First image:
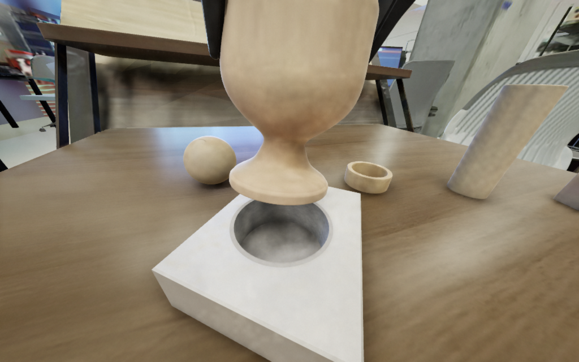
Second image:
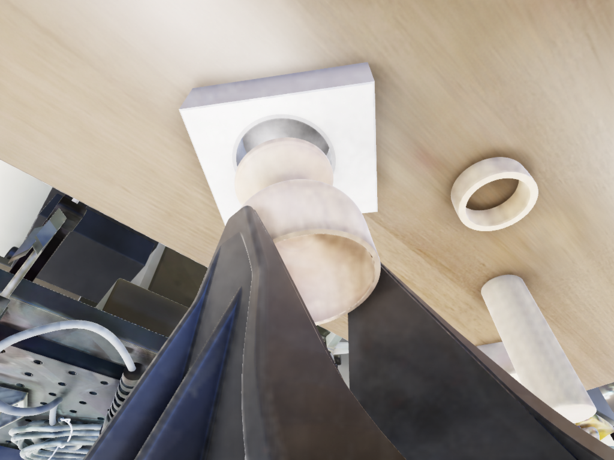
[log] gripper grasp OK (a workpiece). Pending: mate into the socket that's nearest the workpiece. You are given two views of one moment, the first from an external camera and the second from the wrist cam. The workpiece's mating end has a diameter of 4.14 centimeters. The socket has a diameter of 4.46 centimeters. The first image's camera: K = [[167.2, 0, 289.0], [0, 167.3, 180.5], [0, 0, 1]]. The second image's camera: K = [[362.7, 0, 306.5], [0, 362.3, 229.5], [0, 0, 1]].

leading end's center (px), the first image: [279, 182]
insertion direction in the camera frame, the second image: [0.01, -0.67, 0.74]
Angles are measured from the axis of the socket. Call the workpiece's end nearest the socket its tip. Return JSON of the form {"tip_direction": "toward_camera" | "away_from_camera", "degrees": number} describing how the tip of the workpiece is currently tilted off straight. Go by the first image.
{"tip_direction": "toward_camera", "degrees": 9}
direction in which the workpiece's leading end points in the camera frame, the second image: [-0.17, -0.66, 0.73]
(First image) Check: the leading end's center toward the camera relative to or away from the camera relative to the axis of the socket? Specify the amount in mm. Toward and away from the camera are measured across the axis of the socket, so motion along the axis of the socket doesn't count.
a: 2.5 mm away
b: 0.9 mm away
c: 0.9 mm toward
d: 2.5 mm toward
a
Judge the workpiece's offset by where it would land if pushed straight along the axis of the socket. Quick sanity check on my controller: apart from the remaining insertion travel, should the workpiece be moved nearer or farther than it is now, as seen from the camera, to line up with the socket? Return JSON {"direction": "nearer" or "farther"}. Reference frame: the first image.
{"direction": "nearer"}
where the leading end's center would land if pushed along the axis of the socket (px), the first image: [278, 216]
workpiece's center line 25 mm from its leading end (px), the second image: [292, 218]
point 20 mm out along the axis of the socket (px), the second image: [281, 187]
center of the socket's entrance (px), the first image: [282, 220]
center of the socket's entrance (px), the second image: [284, 163]
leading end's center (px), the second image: [284, 181]
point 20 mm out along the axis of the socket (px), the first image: [283, 184]
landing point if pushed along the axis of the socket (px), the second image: [286, 157]
